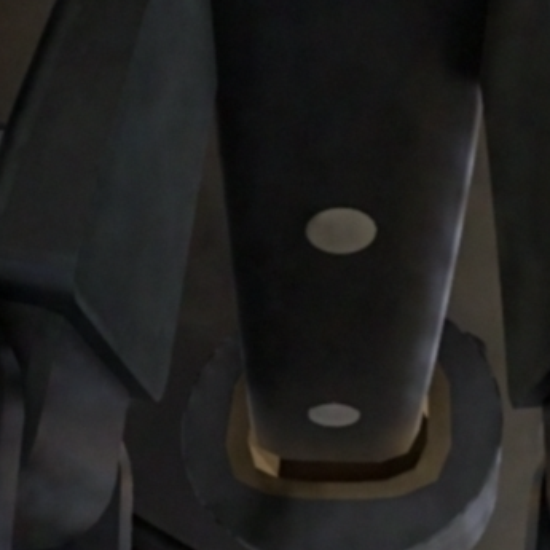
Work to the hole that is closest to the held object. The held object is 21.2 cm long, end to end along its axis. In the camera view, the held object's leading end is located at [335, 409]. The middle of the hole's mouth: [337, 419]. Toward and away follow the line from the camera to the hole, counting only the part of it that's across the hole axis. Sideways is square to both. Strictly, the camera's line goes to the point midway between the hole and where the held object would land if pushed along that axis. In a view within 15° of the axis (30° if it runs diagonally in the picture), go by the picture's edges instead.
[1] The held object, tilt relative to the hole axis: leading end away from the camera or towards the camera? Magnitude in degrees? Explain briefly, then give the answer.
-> Leading end at [335, 409]
50 mm back along its center line: [339, 212]
If it were straight, that would be at [268, 254]
The difference has a component of 18.8 px away from the camera
At about 6.98 px/mm, that's 18.8 / 6.98 = 2.7 mm
Its rear end leans asin(2.7 / 50) = 3° that way, so its leading end points towards the camera
=> towards, 3 deg
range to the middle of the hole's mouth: 13.5 cm
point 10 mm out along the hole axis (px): [328, 399]
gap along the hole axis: 4.2 mm
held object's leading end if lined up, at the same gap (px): [334, 411]
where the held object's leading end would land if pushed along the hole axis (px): [339, 417]
